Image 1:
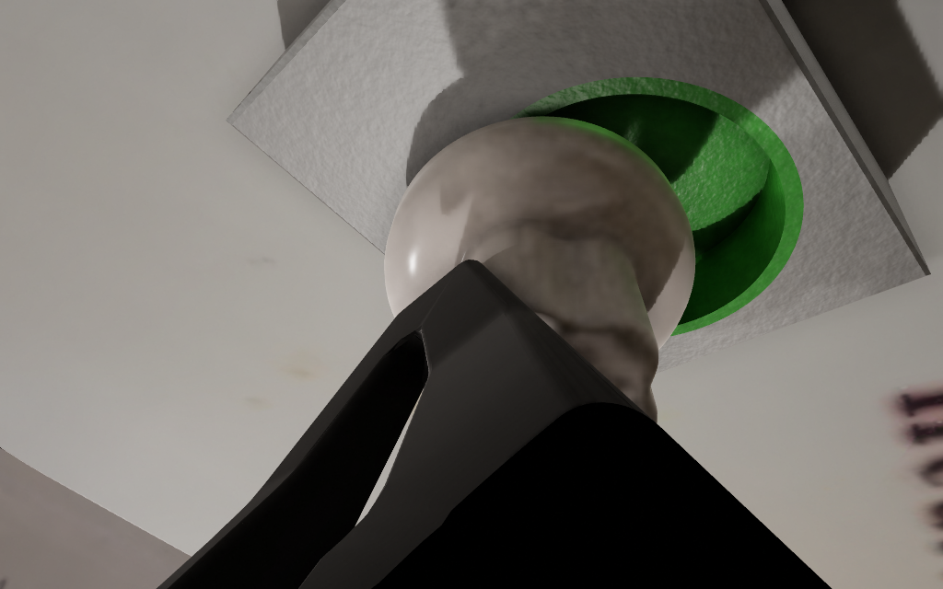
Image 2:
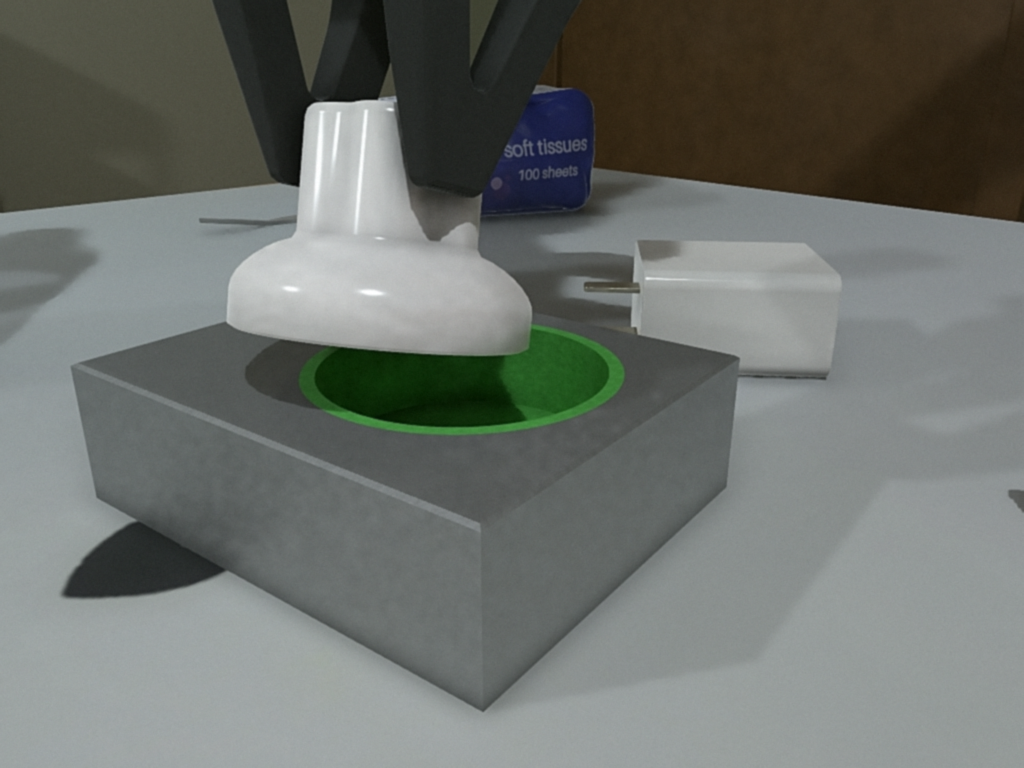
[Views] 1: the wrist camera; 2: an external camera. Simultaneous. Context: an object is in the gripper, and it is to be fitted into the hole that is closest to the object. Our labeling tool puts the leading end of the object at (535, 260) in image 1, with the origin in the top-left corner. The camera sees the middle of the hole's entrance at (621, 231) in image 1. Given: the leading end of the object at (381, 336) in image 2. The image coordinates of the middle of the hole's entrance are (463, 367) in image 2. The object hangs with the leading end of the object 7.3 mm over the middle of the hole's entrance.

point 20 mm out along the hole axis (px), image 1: (619, 315)
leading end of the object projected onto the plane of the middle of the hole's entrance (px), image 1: (539, 233)

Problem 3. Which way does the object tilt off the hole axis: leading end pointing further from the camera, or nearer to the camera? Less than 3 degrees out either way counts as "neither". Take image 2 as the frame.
nearer

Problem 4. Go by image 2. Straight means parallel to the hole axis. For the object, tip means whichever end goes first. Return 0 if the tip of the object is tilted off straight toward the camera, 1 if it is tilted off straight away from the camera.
0
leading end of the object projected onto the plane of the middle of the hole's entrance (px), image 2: (383, 376)
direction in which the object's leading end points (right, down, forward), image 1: [0.03, -0.54, 0.84]
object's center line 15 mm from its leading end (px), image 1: (540, 309)
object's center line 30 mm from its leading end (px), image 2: (396, 155)

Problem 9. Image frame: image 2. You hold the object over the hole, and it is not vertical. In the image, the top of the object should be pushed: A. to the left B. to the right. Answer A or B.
A

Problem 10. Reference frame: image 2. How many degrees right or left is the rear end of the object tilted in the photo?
7° right.

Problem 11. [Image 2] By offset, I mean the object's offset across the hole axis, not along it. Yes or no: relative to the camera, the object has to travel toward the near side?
No

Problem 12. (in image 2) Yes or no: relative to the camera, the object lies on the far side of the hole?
No
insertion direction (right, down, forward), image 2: [0.00, 0.93, 0.37]
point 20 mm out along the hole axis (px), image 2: (460, 256)

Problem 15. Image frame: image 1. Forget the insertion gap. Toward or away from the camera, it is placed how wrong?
Too far away from the camera

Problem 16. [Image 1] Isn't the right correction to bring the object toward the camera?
Yes
